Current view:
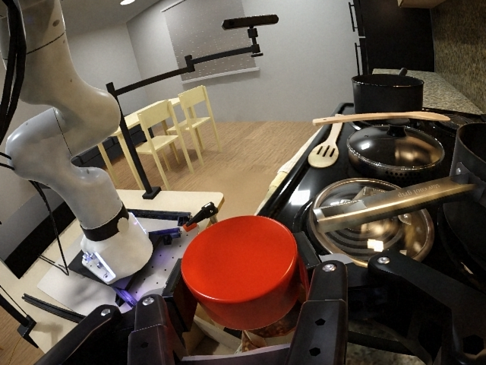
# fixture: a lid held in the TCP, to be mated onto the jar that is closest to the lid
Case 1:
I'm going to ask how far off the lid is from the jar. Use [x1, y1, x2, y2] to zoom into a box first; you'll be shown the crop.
[170, 195, 340, 365]
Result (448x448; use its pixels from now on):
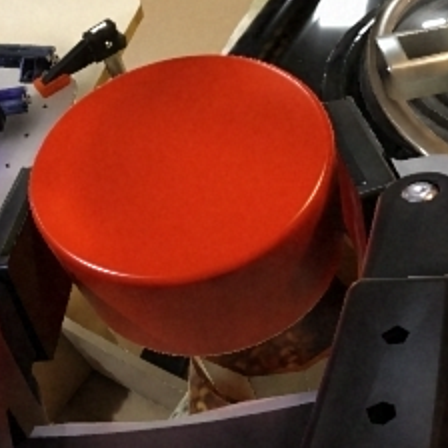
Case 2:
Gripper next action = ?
Shift the lid 10.2 mm to the right and 3.4 mm away from the viewer. Then push it straight on.
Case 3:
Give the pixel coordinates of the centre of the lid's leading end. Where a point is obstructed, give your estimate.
(207, 240)
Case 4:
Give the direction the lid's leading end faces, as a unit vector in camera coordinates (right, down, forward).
[0.22, 0.83, 0.51]
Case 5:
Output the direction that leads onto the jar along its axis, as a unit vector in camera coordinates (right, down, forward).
[0.21, 0.84, 0.50]
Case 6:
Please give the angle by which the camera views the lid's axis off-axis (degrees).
36°
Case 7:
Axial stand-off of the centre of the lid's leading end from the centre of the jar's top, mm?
31.8 mm
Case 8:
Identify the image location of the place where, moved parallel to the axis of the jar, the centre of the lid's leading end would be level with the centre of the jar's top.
(232, 310)
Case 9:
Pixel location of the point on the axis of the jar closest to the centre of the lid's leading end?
(251, 214)
